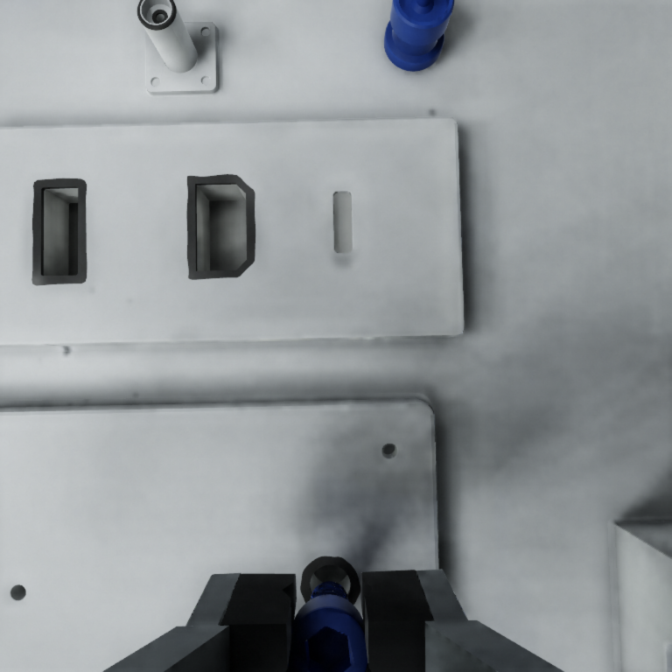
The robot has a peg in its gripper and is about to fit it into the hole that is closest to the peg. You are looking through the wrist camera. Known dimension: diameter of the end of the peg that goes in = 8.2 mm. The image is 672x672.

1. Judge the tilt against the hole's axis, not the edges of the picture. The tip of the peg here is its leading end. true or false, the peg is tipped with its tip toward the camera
false
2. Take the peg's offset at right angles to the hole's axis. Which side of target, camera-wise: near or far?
Far.
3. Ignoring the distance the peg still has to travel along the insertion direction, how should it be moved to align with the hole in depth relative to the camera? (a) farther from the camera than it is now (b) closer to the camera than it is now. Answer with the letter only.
b
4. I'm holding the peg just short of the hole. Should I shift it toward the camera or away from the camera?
I should shift it toward the camera.
